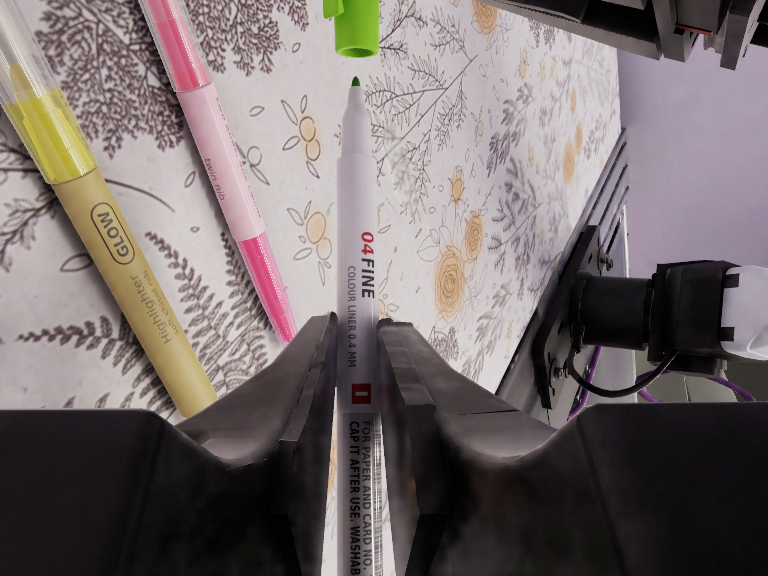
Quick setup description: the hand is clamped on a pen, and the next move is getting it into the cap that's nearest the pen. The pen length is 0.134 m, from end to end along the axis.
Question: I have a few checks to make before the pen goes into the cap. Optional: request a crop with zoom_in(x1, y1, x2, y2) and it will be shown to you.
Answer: zoom_in(300, 10, 500, 210)
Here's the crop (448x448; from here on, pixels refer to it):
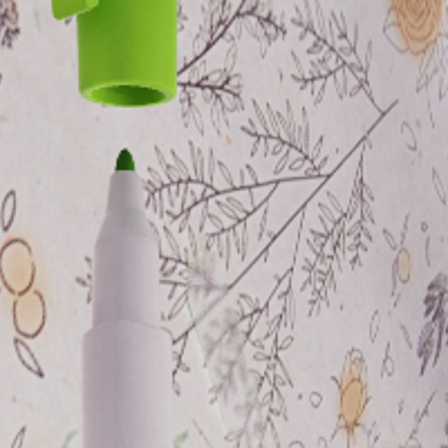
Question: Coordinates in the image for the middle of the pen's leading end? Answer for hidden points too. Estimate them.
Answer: (125,149)
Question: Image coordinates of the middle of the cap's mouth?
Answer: (127,94)
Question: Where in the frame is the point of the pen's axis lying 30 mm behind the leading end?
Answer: (126,393)
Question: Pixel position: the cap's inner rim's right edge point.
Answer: (165,95)
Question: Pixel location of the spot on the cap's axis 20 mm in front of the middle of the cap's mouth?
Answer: (129,275)
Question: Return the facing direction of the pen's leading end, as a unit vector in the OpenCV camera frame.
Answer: [-0.02, -0.98, 0.20]
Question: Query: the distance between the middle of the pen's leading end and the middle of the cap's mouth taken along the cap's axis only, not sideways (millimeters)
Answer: 5.2 mm
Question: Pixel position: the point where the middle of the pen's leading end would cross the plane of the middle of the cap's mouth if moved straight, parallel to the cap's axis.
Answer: (124,102)
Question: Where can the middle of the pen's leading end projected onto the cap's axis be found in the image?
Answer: (128,142)
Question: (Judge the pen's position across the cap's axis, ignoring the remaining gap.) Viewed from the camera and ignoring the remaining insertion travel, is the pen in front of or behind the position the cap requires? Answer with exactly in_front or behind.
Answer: behind
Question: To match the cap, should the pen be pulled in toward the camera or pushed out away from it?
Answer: Pulled in
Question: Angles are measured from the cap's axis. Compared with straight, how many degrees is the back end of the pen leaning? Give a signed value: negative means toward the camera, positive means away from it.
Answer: -18.6°
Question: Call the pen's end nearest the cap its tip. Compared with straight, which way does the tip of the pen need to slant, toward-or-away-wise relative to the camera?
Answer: Toward the camera
